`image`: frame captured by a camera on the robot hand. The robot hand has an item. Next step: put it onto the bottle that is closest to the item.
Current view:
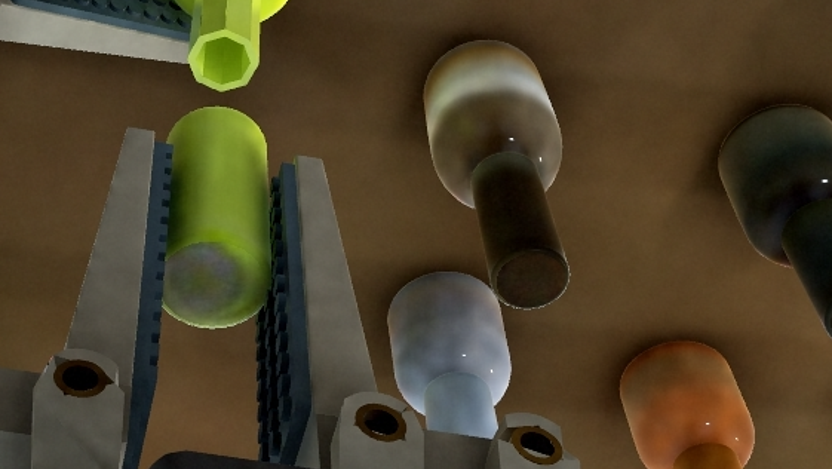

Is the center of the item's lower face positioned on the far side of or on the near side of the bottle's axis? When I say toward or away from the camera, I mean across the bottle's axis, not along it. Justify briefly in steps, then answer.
Leading end at (216, 147), bottle at (223, 60)
Gap along the axis ≈ 26.5 mm
Pushed straight on, it lands at (221, 69)
Its miss has a component of 8.7 px to the far side
Scale that way ≈ 4.83 px/mm
Offset = 8.7 / 4.83 = 1.8 mm
Answer: Far side
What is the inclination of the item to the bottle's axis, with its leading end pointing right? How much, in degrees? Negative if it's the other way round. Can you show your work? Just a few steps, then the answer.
Leading end at (216, 147)
30 mm back along its center line: (212, 256)
If it were straight, that would be at (209, 257)
The difference has a component of 3.7 px right
At about 6.81 px/mm, that's 3.7 / 6.81 = 0.5 mm
Its back end leans asin(0.5 / 30) = 1° that way, so its leading end points left
Answer: -1
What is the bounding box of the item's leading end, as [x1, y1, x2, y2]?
[165, 104, 266, 189]
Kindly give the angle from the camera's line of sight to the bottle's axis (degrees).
29 degrees
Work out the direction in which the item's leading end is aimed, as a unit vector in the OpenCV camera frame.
[0.01, -0.54, 0.84]
